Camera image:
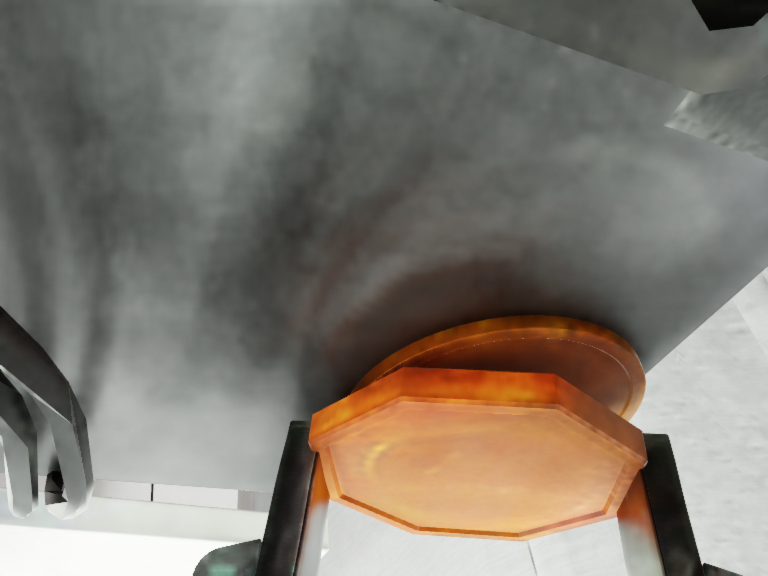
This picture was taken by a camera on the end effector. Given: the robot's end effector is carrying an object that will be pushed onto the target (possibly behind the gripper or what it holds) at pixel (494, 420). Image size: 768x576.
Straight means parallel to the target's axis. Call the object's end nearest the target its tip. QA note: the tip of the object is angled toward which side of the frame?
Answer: Right
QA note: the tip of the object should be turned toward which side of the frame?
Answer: Left
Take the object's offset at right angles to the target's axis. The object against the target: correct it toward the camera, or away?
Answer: away
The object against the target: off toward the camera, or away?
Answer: toward the camera
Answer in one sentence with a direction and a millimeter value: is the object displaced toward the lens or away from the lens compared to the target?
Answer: It is displaced 6 mm toward the lens.
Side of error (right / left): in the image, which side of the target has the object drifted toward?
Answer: Left
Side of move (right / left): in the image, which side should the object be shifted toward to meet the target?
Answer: Right
